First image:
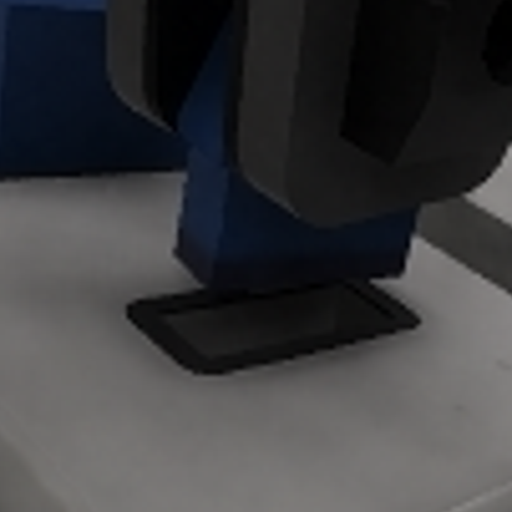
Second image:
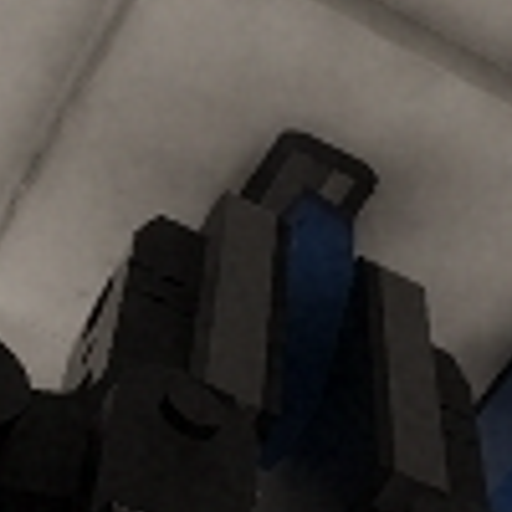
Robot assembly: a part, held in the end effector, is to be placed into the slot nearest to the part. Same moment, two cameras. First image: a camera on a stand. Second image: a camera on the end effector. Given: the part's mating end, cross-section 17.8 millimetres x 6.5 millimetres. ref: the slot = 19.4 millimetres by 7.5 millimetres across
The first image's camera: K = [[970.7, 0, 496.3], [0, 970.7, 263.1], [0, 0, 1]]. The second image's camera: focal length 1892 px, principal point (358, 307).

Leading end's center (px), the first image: (294, 266)
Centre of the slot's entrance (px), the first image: (283, 314)
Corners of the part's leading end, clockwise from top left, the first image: (172, 254), (363, 244), (403, 276), (208, 292)
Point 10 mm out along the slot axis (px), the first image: (307, 204)
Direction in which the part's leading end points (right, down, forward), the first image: [-0.26, 0.90, 0.36]
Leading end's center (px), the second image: (279, 257)
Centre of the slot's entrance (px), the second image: (281, 231)
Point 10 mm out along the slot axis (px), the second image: (273, 284)
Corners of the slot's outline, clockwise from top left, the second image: (294, 147), (357, 180), (269, 310), (208, 280)
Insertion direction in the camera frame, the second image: [0.05, -0.57, 0.82]
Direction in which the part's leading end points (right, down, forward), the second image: [0.03, -0.58, 0.81]
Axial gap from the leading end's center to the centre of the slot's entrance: 4 mm
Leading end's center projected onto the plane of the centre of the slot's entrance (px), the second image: (282, 235)
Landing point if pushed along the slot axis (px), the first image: (284, 312)
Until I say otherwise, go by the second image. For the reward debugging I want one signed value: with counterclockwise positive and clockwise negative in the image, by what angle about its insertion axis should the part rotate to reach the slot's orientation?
8°
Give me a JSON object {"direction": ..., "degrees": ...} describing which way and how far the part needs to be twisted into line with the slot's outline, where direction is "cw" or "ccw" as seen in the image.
{"direction": "ccw", "degrees": 8}
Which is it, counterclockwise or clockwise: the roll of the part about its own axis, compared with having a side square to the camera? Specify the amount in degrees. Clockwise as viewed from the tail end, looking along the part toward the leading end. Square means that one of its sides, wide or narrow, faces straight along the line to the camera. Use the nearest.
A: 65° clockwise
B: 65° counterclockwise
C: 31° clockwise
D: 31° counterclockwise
C
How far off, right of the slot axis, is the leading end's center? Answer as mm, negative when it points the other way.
0
